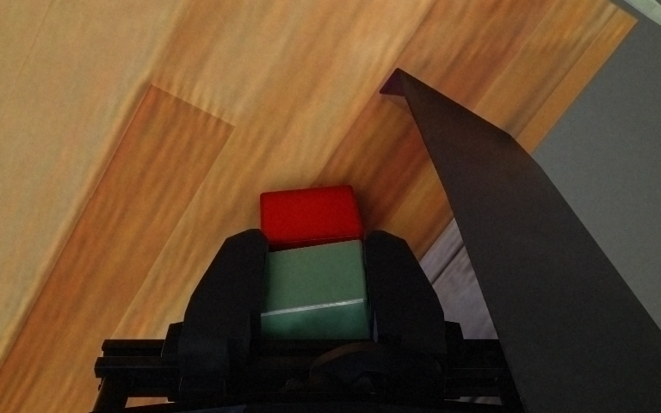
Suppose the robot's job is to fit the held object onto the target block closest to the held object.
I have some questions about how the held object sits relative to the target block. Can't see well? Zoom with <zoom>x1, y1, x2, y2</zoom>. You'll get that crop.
<zoom>180, 190, 380, 390</zoom>
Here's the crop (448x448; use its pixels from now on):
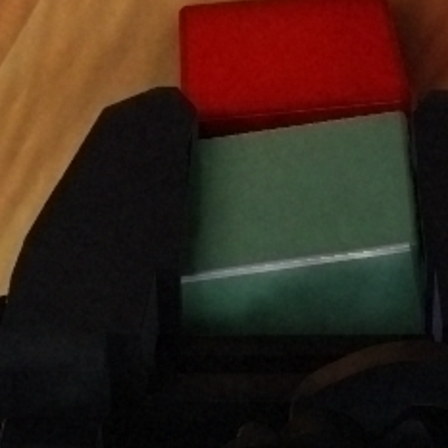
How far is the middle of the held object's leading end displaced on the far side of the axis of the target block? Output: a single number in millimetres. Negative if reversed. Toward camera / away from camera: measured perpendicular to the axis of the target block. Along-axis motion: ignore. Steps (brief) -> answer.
Leading end at (306, 222), target block at (303, 198)
Gap along the axis ≈ 10.6 mm
Pushed straight on, it lands at (300, 173)
Its miss has a component of 24.9 px nearer to the camera
Scale that way ≈ 6.14 px/mm
Offset = 24.9 / 6.14 = 4.1 mm
Final answer: -4.1
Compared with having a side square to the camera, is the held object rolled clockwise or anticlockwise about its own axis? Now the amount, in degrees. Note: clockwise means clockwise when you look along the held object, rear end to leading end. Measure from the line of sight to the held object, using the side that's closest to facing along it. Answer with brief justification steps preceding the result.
Across its leading end, its midline runs from (193, 238) to (420, 206)
Square to the camera, that would run from (191, 222) to (421, 222)
So it's rolled about 10° anticlockwise
Final answer: anticlockwise, 10°
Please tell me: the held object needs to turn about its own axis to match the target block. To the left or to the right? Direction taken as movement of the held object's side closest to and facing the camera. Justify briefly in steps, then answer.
Across its leading end, its midline runs from (193, 238) to (420, 206)
Matched to the target block, that would run from (191, 228) to (421, 216)
So it's rolled about 6° to the left
Final answer: right
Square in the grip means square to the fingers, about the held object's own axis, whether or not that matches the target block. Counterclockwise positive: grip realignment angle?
-9°
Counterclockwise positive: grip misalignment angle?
+9°
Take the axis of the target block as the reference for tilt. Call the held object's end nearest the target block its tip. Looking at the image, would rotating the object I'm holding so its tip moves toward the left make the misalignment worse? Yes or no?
No
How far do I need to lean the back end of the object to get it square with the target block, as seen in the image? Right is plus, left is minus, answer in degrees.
4°
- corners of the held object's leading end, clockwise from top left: (169, 142), (404, 107), (435, 298), (215, 328)
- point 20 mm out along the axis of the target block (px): (316, 295)
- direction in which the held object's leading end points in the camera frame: [-0.02, -0.48, 0.88]
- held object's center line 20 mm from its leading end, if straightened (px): (320, 326)
